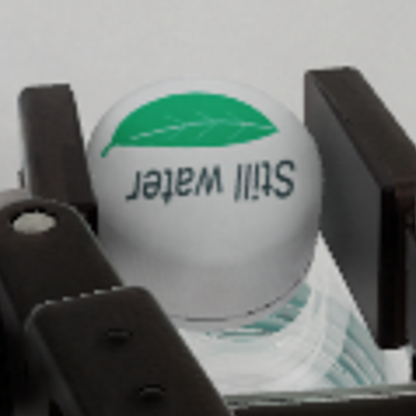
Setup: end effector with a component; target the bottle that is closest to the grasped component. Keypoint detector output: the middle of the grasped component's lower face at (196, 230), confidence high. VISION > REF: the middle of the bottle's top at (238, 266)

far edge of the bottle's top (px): (229, 183)
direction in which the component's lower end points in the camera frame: [0.06, 0.68, 0.73]
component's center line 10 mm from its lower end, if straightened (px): (192, 204)
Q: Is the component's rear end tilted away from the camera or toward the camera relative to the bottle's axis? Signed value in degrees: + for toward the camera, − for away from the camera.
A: -14
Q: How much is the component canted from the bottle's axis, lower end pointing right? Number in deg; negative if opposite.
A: -7
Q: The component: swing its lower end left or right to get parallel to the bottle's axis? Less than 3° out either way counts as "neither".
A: right
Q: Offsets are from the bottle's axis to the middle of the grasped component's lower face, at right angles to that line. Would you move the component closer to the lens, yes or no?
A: Yes
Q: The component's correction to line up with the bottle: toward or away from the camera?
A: Toward
